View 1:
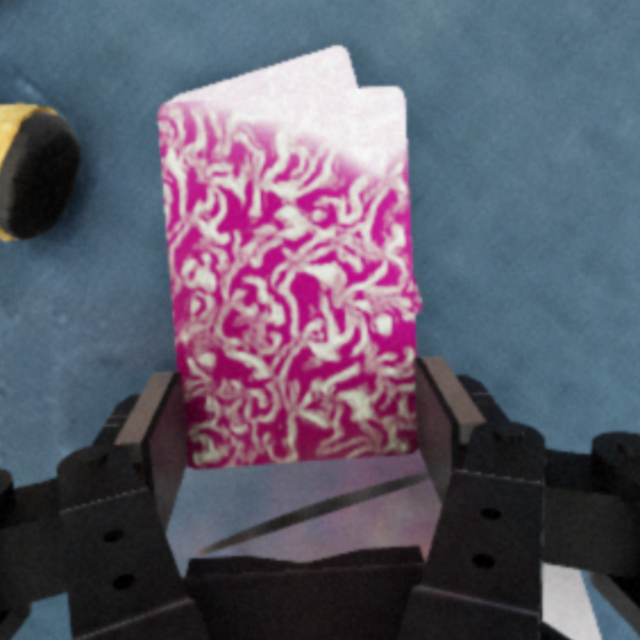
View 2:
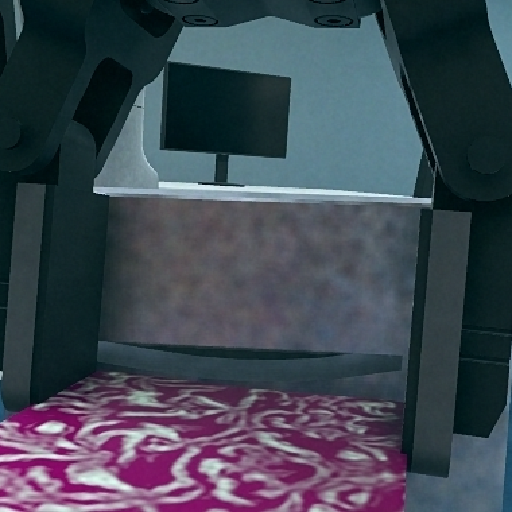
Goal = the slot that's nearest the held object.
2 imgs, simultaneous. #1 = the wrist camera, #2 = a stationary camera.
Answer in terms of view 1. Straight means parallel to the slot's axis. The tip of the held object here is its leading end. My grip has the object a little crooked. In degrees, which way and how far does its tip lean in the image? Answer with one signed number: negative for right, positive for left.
15°
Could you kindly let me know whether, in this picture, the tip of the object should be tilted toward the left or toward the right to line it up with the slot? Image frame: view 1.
The tip should be tilted toward the right.
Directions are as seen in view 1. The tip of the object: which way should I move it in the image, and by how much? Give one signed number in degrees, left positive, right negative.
-15°
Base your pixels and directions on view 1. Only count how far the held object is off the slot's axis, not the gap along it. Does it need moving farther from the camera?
No.
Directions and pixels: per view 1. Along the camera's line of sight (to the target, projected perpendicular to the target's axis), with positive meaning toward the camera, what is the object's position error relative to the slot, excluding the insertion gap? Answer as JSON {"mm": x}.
{"mm": -1}
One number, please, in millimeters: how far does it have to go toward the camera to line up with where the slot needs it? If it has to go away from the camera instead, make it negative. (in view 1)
+1 mm
